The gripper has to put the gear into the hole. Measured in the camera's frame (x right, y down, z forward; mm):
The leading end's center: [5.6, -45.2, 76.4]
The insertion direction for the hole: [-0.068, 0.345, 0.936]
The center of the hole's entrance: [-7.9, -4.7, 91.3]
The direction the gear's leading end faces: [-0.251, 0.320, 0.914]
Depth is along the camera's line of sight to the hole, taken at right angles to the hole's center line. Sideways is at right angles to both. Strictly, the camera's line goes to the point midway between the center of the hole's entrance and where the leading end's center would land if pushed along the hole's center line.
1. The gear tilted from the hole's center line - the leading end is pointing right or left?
left
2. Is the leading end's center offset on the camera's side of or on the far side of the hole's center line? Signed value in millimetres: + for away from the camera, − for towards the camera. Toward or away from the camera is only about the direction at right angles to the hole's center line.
33.5
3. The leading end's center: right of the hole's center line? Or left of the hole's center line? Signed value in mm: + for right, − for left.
9.3
